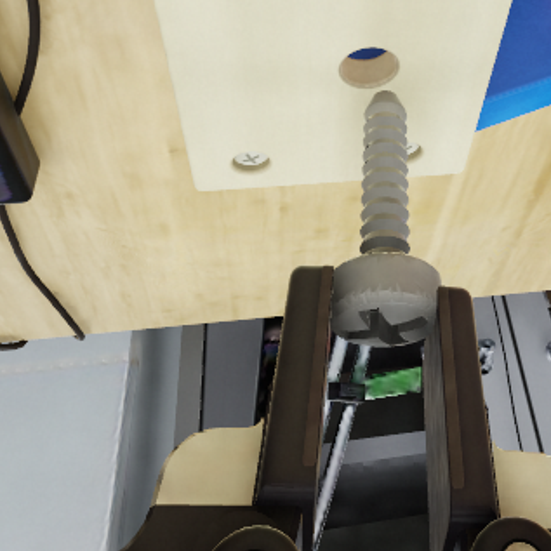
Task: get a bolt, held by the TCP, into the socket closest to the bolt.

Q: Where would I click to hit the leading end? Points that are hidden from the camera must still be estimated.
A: [385, 99]
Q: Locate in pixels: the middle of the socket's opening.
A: [369, 69]
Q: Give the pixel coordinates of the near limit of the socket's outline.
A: [366, 49]
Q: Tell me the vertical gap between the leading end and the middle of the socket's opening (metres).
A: 0.0052 m
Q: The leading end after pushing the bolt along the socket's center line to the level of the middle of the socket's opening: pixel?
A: [382, 80]
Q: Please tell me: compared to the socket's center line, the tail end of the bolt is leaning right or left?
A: Left
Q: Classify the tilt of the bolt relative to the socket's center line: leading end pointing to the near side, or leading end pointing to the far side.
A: Far side
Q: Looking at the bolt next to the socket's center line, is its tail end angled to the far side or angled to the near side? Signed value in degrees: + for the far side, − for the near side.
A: -2.1
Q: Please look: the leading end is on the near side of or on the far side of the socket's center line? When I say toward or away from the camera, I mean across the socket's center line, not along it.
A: Far side
